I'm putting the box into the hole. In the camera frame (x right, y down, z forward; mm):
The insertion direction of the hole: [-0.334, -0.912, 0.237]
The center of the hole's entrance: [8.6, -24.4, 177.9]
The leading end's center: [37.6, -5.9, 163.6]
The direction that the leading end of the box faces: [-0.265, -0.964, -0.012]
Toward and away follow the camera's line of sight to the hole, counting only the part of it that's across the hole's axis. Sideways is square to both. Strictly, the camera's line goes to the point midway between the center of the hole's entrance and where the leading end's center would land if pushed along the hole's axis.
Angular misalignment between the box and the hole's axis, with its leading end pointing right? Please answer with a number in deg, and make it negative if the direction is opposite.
7.0

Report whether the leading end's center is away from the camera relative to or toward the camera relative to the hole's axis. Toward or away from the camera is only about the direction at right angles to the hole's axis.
Toward

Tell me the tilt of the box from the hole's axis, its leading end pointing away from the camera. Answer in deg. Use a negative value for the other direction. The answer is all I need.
-13.5

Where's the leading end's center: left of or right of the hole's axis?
Right
